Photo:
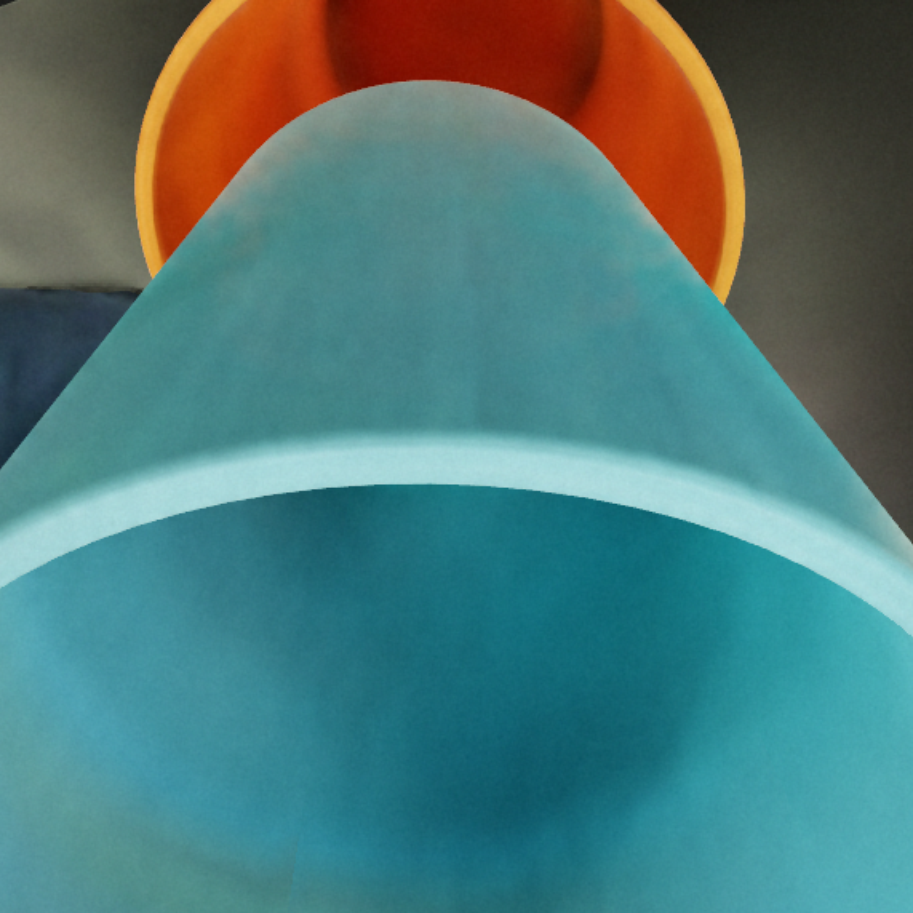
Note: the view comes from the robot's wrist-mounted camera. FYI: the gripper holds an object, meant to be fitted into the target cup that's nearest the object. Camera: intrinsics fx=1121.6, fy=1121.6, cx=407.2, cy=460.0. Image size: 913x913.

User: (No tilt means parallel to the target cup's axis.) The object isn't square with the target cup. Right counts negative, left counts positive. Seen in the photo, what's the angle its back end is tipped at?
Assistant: -4°
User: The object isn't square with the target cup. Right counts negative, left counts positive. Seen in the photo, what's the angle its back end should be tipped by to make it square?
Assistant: 4°
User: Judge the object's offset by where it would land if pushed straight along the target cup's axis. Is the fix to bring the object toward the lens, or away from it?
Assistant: Toward the lens, 2.9 mm.
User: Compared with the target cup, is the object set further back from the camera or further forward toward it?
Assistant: Further back
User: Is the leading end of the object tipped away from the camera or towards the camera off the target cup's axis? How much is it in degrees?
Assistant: 2 deg away
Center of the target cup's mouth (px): (434, 242)
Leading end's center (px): (427, 296)
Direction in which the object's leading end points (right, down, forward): [0.02, -0.61, 0.79]
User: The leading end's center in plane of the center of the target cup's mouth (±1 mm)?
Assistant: No
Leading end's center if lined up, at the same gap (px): (429, 276)
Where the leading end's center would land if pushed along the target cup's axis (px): (432, 262)
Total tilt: 4 deg
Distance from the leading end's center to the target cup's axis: 2.9 mm
